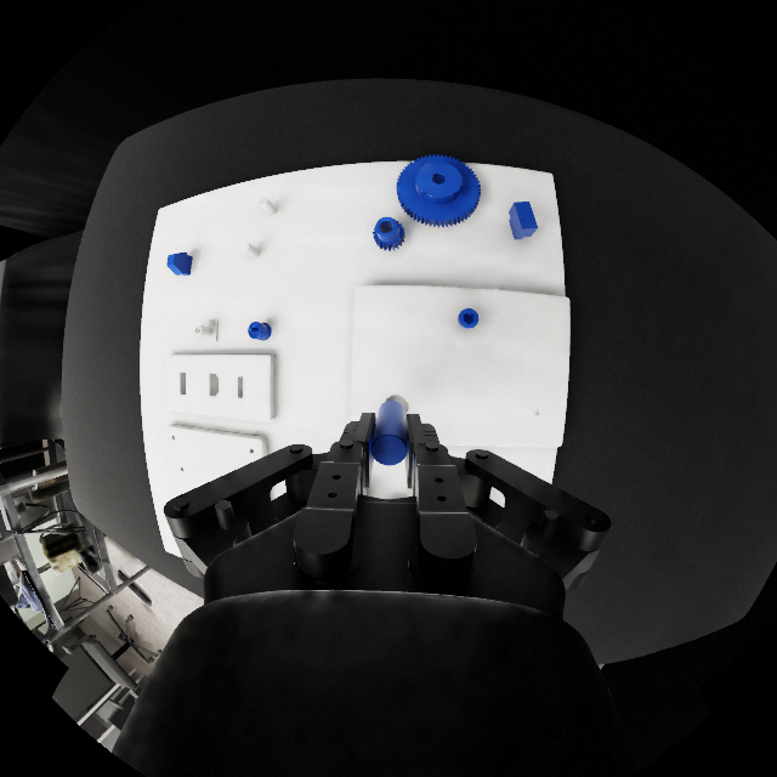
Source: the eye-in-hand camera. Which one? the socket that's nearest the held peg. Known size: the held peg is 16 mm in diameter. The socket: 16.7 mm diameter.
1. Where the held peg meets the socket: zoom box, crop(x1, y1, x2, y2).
crop(320, 330, 450, 460)
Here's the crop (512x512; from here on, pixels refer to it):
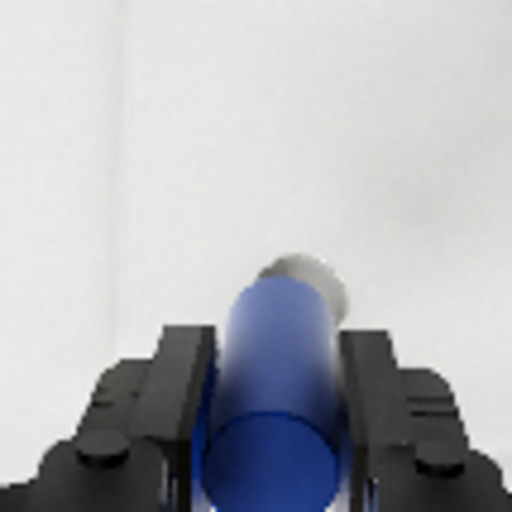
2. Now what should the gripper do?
Tilt the held peg's tail end 5° to the left and 11° toward the top of the picture, pivoting on its leading end. Move the held peg 1 mm to the right. Then slide it straight in.
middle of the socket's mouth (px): (298, 304)
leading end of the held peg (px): (279, 326)
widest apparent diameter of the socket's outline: 100 px
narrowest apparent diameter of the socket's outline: 98 px
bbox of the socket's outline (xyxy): [248, 254, 348, 353]
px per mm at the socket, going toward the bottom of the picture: 5.9
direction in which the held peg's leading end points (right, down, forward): [0.03, -0.27, 0.96]
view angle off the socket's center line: 10°
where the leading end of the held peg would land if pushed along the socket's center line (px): (294, 305)
